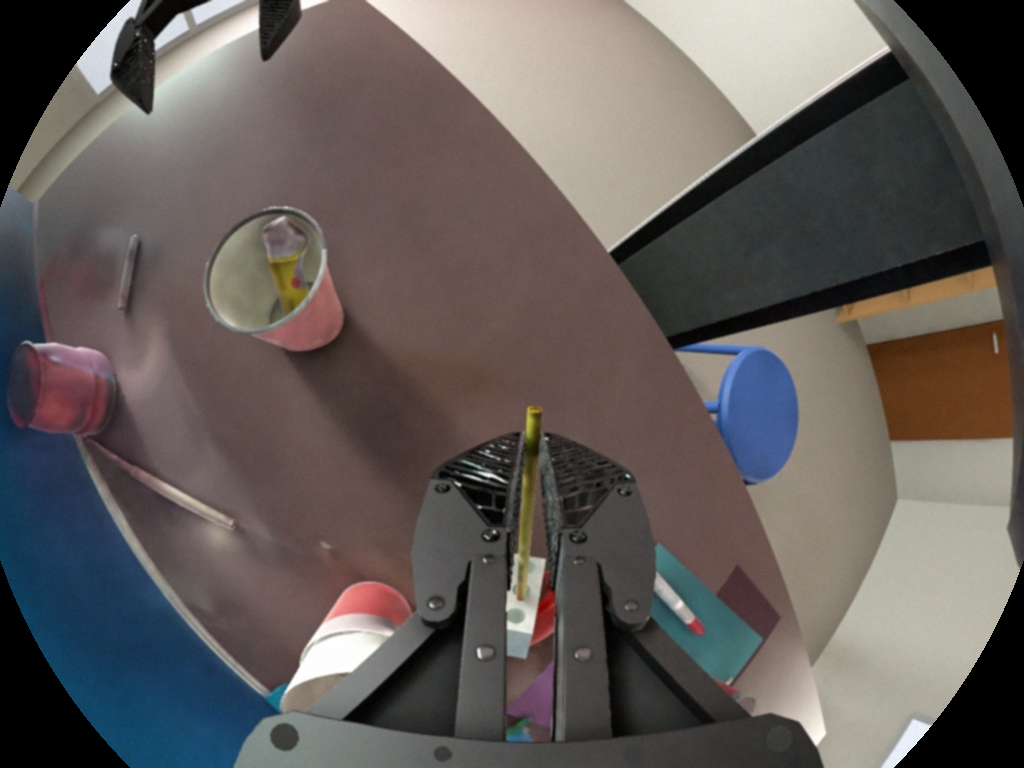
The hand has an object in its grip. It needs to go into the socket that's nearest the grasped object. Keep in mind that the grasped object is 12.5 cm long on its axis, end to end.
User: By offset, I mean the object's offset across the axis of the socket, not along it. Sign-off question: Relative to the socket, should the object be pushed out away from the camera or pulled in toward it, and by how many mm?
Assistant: Out away from the camera, 7 mm
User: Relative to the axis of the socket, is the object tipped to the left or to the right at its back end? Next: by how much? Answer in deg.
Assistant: 3° left
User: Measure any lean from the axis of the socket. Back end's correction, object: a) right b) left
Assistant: a
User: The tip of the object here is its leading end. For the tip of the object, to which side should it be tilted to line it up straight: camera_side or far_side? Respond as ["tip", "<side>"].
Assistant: ["tip", "camera_side"]
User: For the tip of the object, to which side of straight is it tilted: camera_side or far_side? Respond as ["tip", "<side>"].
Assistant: ["tip", "far_side"]
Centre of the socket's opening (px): (521, 590)
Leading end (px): (520, 597)
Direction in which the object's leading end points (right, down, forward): [-0.03, 0.93, 0.37]
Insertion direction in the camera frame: [-0.09, 0.93, 0.34]
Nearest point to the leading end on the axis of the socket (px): (521, 589)
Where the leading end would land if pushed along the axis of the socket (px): (520, 598)
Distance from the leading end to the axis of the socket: 7 mm
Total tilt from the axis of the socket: 4°
